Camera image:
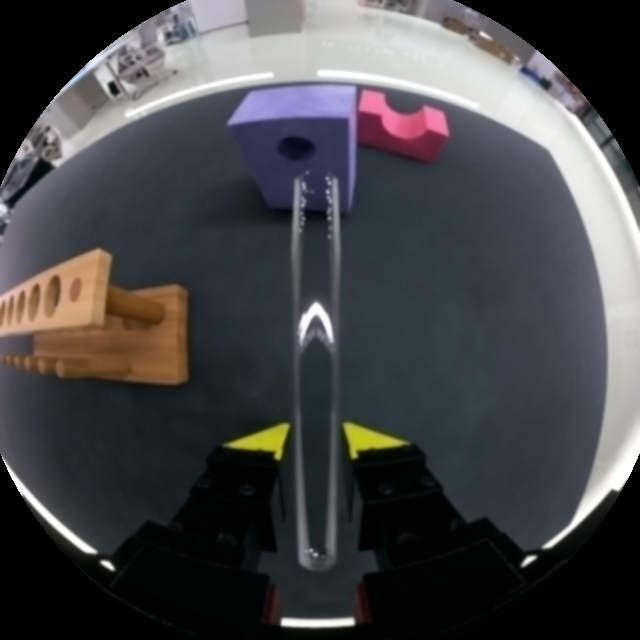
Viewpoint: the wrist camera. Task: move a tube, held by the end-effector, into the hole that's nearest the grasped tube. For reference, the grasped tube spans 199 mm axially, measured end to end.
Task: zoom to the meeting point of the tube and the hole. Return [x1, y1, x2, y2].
[170, 120, 450, 400]
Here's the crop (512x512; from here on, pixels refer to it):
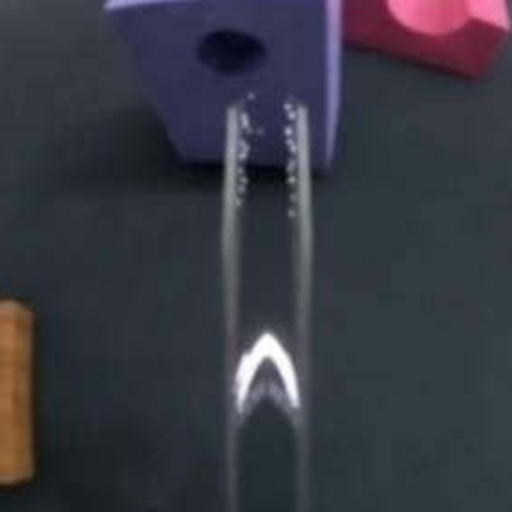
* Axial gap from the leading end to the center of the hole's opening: 0.017 m
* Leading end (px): x=267, y=112
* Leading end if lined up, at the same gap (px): x=216, y=93
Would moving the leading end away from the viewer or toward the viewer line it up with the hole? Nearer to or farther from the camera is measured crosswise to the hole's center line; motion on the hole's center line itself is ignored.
Toward
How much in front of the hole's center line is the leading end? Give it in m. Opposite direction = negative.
-0.003
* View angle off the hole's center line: 44°
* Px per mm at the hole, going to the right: 3.5
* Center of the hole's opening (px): x=231, y=53
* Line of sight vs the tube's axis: 49°
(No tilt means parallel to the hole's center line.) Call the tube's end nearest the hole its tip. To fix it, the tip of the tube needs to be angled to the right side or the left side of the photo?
It needs to be angled to the right side.
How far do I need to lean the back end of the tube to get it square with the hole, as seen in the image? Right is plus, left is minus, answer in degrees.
-10°
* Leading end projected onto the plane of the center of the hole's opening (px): x=277, y=72
